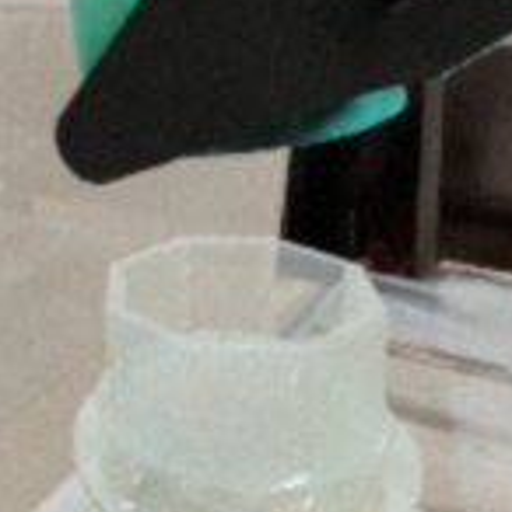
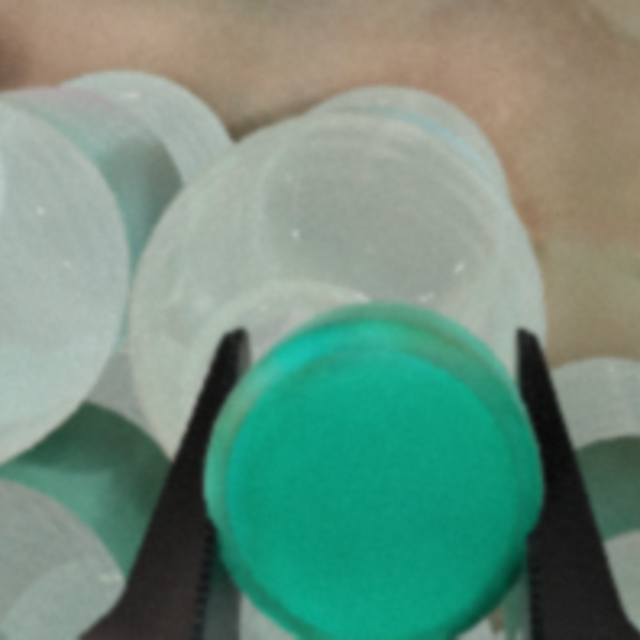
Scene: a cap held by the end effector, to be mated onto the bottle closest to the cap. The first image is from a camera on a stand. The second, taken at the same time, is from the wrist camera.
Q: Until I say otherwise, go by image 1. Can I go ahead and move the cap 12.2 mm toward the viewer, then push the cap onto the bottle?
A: Not yet. Tilt the cap's rear end 6.2° to the right and 2.2° toward the viewer, pivoting on its leading end. Then make that move, and guide it straight on.

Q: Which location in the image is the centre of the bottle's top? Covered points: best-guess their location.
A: (236, 285)

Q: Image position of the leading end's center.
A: (238, 119)

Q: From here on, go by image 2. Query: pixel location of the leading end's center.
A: (381, 451)

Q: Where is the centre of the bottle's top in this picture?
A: (285, 445)

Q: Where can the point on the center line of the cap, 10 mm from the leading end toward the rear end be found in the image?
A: (375, 474)

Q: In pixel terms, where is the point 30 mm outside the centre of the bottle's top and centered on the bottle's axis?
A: (241, 552)

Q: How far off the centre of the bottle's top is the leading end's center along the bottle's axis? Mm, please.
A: 12.9 mm

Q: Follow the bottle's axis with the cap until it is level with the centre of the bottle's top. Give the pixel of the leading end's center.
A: (387, 414)

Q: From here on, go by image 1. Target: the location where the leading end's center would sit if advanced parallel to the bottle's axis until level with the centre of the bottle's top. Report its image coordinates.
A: (239, 236)
